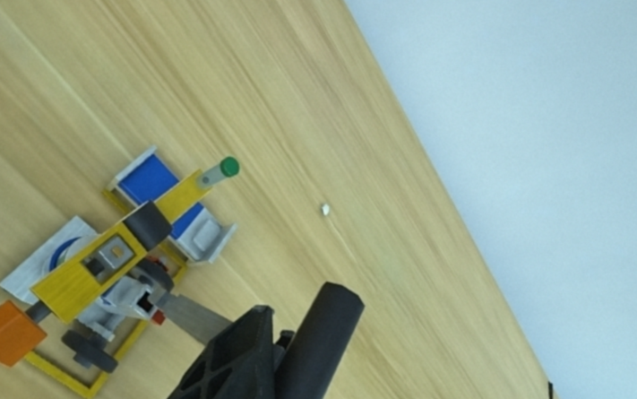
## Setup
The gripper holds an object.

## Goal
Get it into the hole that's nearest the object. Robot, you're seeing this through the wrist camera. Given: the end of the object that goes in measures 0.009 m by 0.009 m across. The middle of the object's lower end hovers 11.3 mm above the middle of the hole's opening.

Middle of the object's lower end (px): (155, 295)
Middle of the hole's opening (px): (147, 301)
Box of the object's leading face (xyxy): [146, 286, 164, 304]
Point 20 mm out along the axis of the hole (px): (161, 302)
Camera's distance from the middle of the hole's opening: 18.1 cm
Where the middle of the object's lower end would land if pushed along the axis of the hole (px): (148, 295)
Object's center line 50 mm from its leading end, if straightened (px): (200, 296)
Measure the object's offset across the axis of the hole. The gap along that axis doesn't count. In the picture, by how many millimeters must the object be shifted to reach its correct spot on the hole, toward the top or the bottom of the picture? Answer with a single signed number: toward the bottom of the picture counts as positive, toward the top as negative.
+3.6 mm
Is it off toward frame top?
Yes
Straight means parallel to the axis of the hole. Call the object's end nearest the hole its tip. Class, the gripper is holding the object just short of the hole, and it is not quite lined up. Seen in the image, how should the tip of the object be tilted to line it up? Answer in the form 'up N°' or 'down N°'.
down 13°
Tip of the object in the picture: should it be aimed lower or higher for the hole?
lower
